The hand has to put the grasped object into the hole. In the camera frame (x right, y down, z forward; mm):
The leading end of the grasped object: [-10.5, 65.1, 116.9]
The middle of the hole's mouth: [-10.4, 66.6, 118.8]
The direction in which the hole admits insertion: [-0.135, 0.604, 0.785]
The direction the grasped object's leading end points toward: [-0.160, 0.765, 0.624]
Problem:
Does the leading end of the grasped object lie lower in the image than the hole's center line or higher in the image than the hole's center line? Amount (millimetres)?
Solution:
0.0 mm
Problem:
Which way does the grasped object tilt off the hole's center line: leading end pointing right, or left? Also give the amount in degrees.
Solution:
2 degrees left
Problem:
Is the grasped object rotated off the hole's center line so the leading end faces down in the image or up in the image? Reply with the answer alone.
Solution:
Down
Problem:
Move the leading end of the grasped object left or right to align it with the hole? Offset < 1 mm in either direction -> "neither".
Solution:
neither
